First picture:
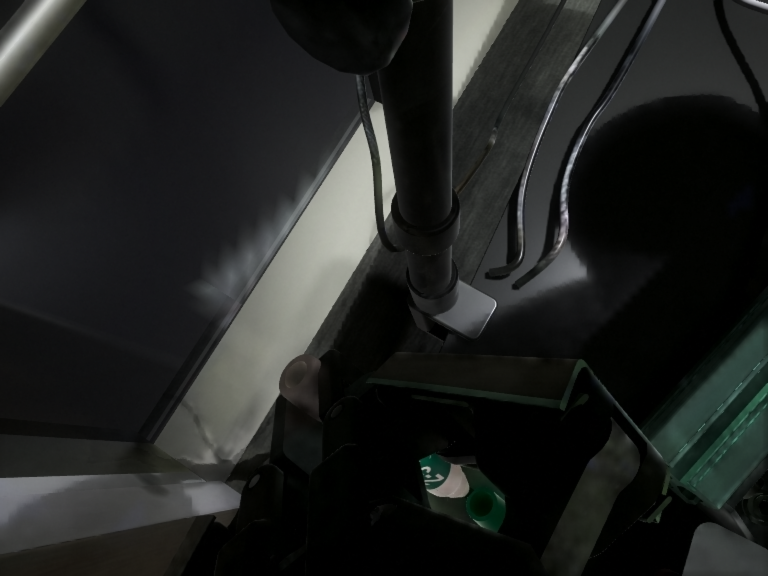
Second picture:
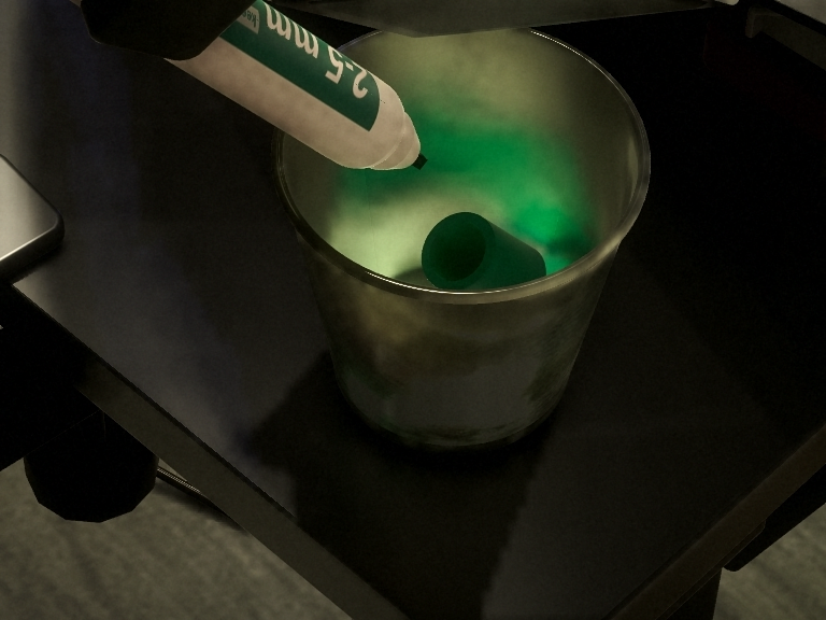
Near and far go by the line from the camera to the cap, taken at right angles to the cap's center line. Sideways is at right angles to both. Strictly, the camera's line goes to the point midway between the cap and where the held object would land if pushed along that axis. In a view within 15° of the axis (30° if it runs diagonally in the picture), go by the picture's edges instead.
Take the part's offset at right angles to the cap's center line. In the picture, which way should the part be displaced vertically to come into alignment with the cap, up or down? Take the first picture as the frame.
Up
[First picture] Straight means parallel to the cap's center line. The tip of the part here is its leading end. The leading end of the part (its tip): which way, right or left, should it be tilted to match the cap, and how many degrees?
Left, 4°
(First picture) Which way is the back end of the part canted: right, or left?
It's canted left.
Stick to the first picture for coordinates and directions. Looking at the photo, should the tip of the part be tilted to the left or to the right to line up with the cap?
To the left.
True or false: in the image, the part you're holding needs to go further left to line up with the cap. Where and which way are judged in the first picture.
True
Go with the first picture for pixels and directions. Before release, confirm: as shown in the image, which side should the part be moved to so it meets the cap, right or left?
Left
